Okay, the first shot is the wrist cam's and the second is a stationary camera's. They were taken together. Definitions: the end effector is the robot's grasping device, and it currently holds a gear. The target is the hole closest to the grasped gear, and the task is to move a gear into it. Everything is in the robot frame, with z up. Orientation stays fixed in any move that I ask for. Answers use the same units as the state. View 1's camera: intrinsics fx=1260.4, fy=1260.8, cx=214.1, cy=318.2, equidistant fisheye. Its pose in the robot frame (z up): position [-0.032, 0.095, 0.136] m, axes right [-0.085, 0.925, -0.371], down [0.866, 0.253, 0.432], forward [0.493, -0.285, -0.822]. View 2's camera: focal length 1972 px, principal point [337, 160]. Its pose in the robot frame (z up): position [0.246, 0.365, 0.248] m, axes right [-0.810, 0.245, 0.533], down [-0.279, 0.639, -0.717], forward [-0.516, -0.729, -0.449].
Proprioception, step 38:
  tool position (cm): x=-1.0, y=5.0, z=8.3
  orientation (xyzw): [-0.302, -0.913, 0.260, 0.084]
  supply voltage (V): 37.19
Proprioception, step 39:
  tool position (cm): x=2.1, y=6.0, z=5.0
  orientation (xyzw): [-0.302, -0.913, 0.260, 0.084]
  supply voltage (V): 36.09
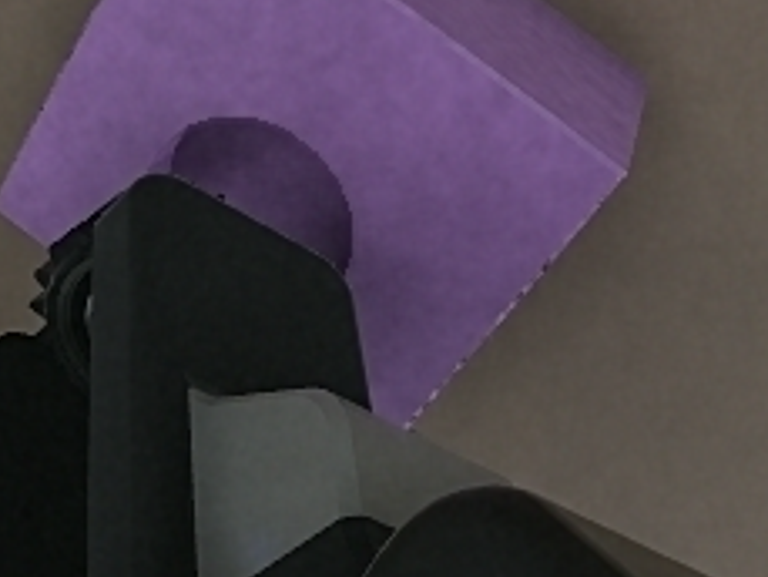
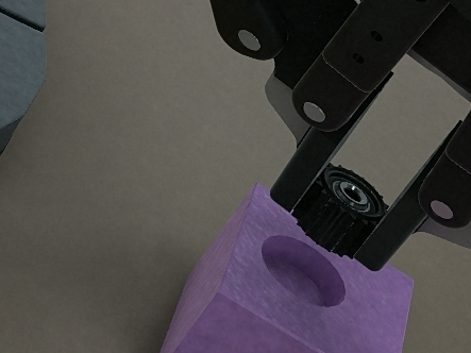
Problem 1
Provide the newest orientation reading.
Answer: [-0.302, -0.913, 0.260, 0.084]

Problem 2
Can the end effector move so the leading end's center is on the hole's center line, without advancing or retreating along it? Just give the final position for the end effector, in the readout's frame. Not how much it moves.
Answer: x=2.0, y=6.1, z=5.0

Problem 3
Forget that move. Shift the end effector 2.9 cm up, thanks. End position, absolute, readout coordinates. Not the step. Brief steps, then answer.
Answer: Now at x=2.1, y=6.0, z=5.0
Move by x=0.0, y=0.0, z=2.9
x: 2.1 + 0.0 = 2.1
y: 6.0 + 0.0 = 6.0
z: 5.0 + 2.9 = 7.9
=> x=2.1, y=6.0, z=7.9

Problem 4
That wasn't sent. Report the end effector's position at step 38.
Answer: x=-1.0, y=5.0, z=8.3
